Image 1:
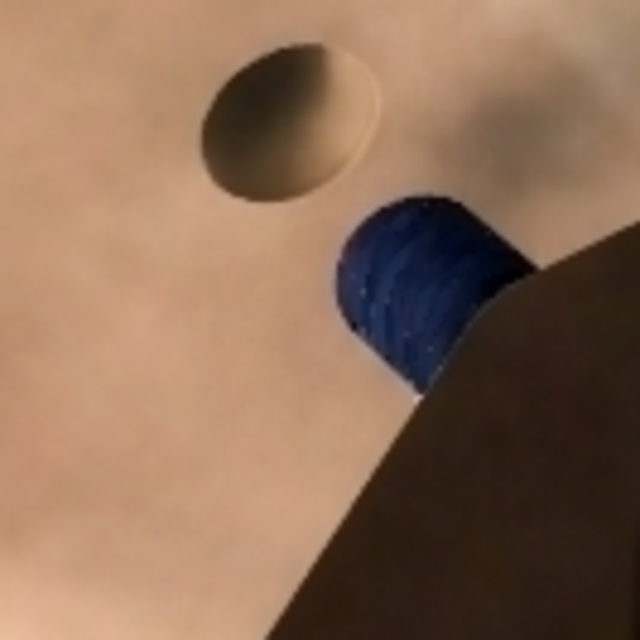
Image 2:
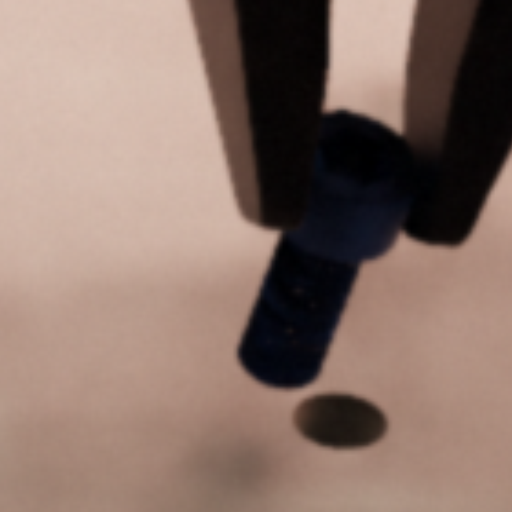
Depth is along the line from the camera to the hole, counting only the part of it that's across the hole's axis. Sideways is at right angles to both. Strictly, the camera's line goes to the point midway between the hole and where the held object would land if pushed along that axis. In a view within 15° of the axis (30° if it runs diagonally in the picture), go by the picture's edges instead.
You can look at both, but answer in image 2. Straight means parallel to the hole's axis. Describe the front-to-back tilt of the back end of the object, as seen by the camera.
Leaning toward the camera
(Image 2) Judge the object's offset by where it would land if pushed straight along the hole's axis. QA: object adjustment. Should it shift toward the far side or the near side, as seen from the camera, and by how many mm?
Far side, 0.6 mm
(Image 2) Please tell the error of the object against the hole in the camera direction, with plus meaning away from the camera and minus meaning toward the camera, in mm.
-0.6 mm
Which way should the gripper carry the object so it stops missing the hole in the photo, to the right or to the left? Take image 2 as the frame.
It should carry it to the right.
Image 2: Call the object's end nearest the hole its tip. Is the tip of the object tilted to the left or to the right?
The tip is tilted to the left.
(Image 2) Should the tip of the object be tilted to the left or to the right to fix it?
The tip should be tilted to the right.
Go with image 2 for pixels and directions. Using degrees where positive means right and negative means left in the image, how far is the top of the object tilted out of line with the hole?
11°
